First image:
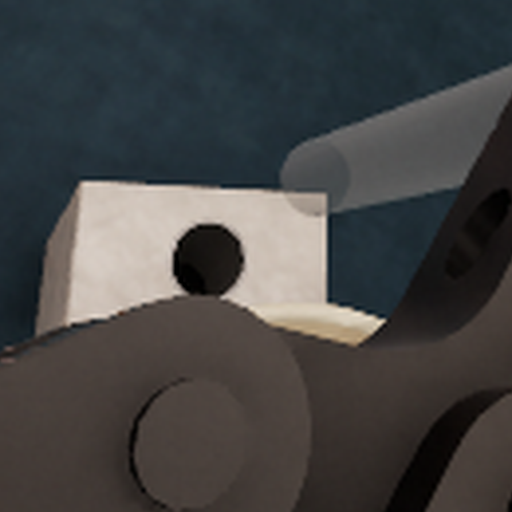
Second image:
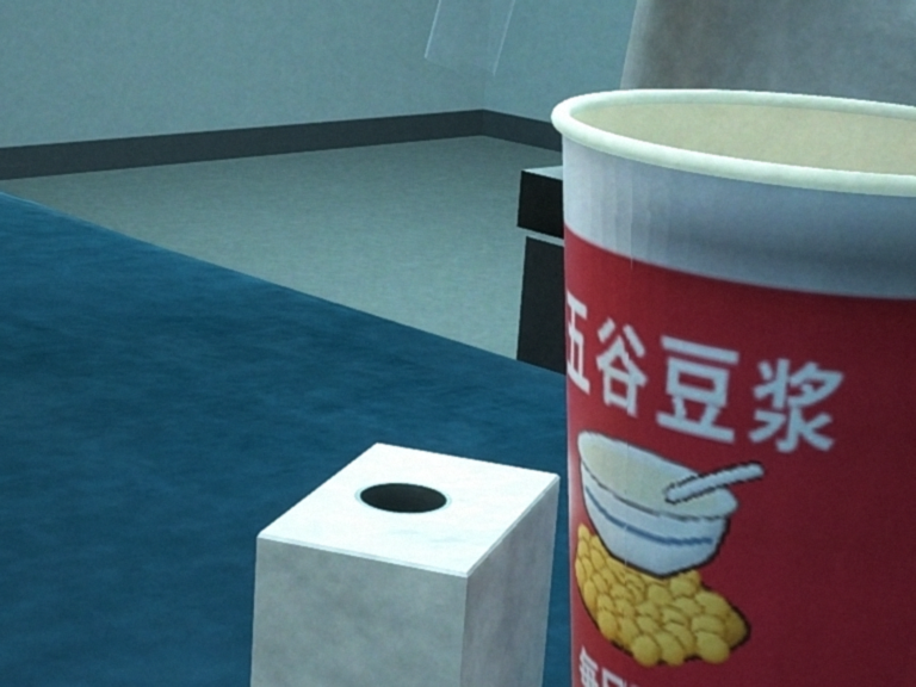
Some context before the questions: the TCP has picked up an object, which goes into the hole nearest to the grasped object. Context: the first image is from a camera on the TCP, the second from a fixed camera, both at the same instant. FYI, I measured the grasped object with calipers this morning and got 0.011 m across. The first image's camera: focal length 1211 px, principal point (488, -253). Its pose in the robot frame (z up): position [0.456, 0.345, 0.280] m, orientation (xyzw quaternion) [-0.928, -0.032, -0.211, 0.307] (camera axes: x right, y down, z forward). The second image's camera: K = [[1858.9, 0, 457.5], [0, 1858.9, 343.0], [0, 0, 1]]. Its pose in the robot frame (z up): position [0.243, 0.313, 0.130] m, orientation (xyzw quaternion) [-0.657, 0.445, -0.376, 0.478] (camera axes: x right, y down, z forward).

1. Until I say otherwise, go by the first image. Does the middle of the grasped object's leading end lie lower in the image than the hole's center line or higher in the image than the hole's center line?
lower

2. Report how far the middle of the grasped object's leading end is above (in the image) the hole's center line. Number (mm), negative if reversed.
-4.8

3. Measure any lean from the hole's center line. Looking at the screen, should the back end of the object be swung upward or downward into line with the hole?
upward
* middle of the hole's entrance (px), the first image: (208, 260)
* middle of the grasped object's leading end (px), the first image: (315, 177)
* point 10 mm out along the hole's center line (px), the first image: (220, 247)
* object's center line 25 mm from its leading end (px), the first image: (374, 160)
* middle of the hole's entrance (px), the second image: (403, 497)
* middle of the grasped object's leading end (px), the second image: (459, 65)
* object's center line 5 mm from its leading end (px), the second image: (468, 34)
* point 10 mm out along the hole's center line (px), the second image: (407, 440)
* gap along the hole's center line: 71.3 mm
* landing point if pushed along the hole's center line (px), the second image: (429, 503)
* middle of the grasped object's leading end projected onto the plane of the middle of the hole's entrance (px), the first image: (204, 286)

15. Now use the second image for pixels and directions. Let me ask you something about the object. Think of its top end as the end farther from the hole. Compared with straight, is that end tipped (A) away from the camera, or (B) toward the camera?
B

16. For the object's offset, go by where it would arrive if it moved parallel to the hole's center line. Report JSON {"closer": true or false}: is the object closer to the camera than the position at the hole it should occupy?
{"closer": true}

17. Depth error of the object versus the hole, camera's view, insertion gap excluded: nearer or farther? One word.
nearer

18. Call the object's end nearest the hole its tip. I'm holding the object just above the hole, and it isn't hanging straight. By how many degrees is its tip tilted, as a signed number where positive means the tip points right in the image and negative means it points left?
-11°

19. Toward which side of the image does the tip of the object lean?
Left
